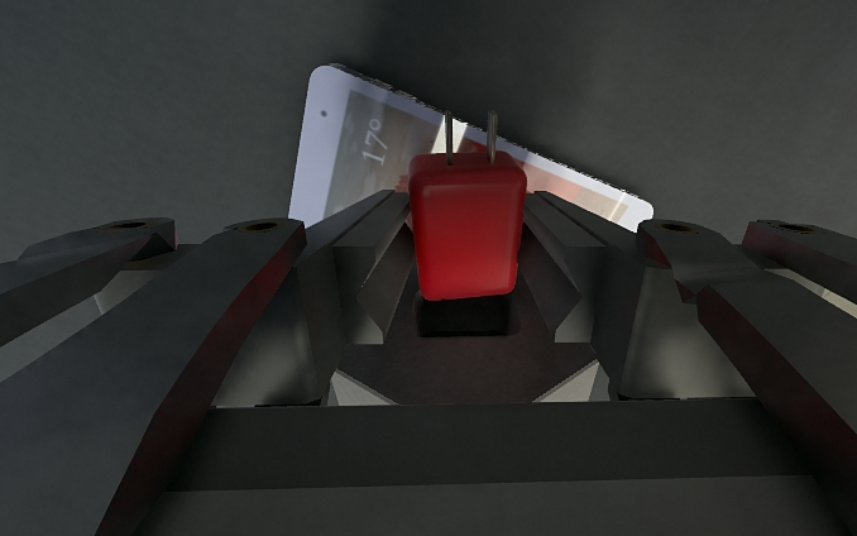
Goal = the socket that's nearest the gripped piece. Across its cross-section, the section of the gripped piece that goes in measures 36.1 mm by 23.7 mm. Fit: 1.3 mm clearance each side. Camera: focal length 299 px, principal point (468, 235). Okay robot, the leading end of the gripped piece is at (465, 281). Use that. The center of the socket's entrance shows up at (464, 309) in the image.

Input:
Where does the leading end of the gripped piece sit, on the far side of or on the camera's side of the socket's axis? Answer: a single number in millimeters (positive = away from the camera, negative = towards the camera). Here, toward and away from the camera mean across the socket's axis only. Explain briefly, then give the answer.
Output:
Leading end at (465, 281), socket at (464, 309)
Gap along the axis ≈ 3.8 mm
Pushed straight in, it lands at (465, 288)
Its miss has a component of 20.6 px away from the camera
Scale that way ≈ 1.67 px/mm
Offset = 20.6 / 1.67 = 12.3 mm
Answer: 12.3

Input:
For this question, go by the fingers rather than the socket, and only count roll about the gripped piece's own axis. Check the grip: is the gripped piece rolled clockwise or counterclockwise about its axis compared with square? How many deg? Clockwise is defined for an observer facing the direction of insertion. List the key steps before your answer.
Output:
Across its leading end, its midline runs from (422, 284) to (506, 277)
Square in the fingers, that would run from (423, 281) to (507, 280)
So it's rolled about 6° counterclockwise
Answer: 6 deg counterclockwise

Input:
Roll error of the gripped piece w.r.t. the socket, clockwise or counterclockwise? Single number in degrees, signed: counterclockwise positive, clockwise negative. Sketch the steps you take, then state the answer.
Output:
Across its leading end, its midline runs from (422, 284) to (506, 277)
Matched to the socket, that would run from (423, 281) to (507, 280)
So it's rolled about 6° counterclockwise
Answer: 6

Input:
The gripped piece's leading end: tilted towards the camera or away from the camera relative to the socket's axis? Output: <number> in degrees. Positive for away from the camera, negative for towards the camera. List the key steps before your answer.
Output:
If it were straight, the gripped piece would be seen about 54° from end-on
It's seen about 48° from end-on
Its back end leans 54 - 48 = 6° towards the camera, so its leading end points away from the camera
Answer: 6

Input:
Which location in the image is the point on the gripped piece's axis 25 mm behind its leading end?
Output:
(465, 228)

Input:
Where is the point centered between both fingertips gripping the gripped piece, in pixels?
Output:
(465, 221)

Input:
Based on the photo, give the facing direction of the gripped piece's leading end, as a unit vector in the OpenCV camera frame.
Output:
[0.00, 0.83, 0.56]

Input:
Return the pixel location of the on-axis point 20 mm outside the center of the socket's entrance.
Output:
(464, 263)

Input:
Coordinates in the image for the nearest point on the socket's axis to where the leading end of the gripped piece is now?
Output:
(464, 301)
